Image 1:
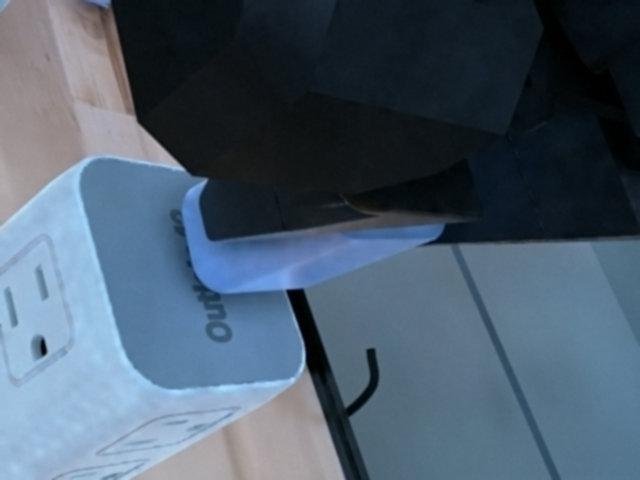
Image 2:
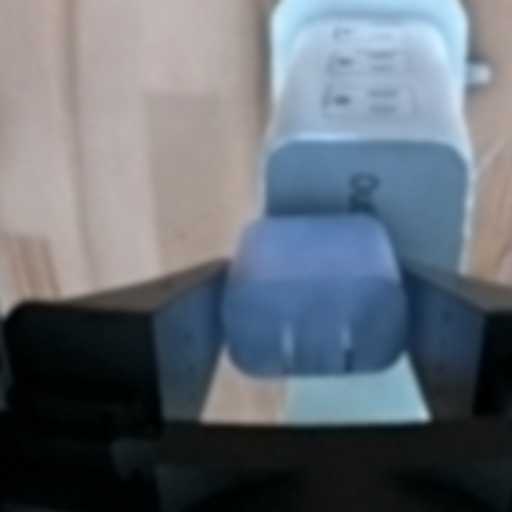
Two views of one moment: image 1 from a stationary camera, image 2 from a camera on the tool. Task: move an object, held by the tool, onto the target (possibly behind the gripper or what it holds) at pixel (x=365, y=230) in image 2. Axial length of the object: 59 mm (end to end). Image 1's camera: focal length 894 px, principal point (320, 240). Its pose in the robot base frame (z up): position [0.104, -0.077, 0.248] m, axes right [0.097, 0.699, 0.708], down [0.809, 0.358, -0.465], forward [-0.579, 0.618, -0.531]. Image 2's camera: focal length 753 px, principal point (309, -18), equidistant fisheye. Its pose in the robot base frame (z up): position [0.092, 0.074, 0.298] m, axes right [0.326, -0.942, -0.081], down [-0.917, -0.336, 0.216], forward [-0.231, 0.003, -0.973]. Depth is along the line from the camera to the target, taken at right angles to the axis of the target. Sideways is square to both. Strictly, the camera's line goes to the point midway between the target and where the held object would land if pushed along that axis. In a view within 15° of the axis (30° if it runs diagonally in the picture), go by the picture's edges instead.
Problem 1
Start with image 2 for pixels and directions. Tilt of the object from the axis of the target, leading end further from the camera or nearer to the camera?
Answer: Further
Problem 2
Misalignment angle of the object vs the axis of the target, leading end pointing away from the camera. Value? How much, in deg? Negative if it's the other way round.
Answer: 11
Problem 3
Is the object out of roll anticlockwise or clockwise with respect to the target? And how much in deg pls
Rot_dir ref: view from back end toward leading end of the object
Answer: Anticlockwise, 2 degrees
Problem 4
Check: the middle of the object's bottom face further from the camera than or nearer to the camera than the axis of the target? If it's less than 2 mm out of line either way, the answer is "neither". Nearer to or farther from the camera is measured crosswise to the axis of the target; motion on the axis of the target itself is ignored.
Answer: Further
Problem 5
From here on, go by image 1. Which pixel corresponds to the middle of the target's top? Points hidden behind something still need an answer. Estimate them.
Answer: (198, 271)
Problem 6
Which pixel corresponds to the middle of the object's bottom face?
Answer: (253, 238)
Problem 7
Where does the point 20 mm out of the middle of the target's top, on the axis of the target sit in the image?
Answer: (255, 231)
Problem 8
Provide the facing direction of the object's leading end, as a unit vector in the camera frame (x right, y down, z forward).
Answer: [-0.69, 0.29, 0.66]
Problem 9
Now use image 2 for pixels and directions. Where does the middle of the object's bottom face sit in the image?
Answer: (312, 259)
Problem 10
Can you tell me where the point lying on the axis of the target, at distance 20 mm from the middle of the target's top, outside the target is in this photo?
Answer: (363, 269)
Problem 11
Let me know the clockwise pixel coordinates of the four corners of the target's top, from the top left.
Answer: (256, 132), (477, 135), (461, 312), (264, 308)
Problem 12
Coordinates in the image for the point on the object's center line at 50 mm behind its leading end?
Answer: (316, 344)
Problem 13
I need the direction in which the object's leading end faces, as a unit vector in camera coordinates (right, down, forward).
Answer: [-0.02, -0.03, 1.00]
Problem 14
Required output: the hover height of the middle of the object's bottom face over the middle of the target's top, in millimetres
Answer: 7.1 mm
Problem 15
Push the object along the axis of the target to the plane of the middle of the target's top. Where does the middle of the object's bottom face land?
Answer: (314, 246)
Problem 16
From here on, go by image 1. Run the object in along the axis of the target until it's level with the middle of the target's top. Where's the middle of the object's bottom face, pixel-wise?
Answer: (234, 251)
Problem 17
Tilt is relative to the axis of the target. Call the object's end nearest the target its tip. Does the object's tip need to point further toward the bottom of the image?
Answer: Yes
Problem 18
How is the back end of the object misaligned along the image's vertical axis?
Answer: Tilted down
